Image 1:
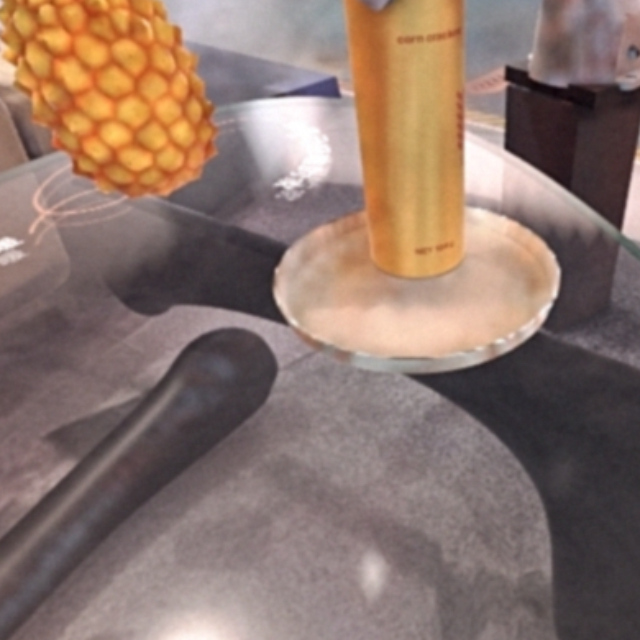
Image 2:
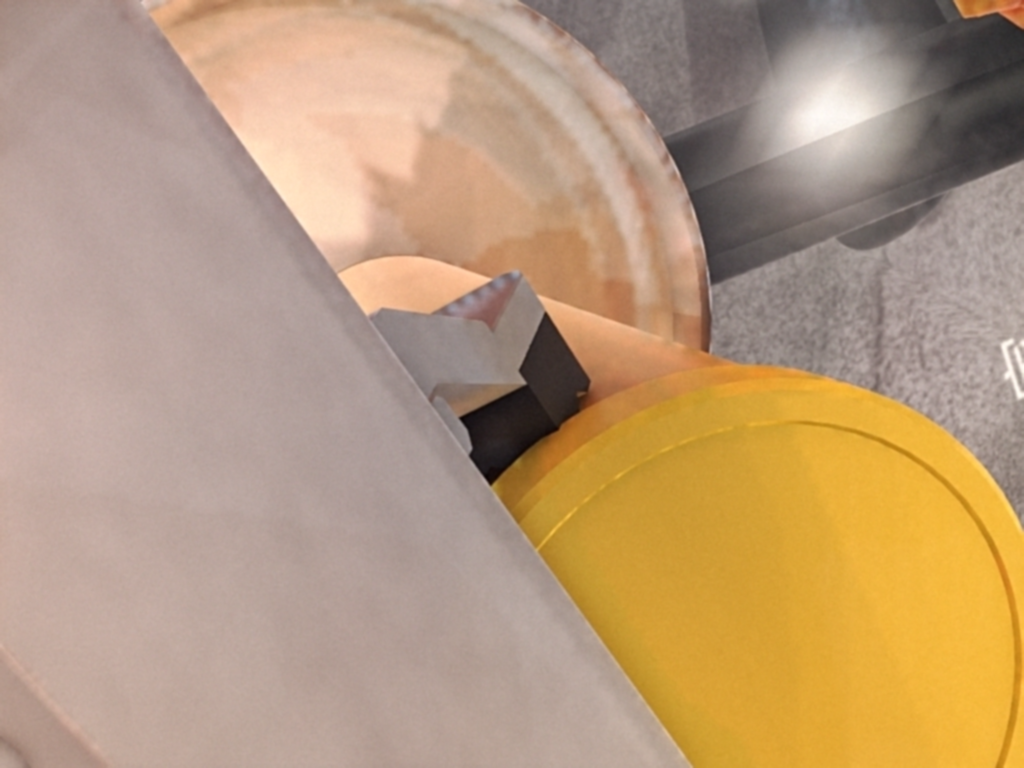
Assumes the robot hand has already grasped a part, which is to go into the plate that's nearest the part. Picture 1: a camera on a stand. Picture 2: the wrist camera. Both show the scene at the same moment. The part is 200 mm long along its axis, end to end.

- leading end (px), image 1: (418, 254)
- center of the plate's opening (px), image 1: (416, 266)
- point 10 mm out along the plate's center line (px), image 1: (415, 254)
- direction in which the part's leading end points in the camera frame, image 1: [0.02, 0.81, 0.59]
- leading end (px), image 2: (401, 383)
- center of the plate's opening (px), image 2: (360, 348)
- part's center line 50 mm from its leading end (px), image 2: (441, 421)
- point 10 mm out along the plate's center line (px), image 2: (366, 354)
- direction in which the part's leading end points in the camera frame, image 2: [-0.27, -0.17, 0.95]
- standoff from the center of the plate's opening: 1 mm
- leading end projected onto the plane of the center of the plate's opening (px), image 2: (400, 382)
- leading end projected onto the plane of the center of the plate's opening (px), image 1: (418, 255)

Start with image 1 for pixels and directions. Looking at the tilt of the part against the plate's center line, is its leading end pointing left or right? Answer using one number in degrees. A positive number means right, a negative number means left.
0

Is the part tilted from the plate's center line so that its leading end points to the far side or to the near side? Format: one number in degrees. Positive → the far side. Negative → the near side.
0

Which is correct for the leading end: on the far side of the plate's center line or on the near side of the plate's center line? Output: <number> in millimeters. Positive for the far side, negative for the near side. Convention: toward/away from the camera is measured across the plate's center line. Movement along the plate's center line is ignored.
14

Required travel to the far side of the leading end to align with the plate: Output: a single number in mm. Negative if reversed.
-14

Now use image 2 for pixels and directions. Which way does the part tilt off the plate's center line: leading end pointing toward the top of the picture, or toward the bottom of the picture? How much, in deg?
0°

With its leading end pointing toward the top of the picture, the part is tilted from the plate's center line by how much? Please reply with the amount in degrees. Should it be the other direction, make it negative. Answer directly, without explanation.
0
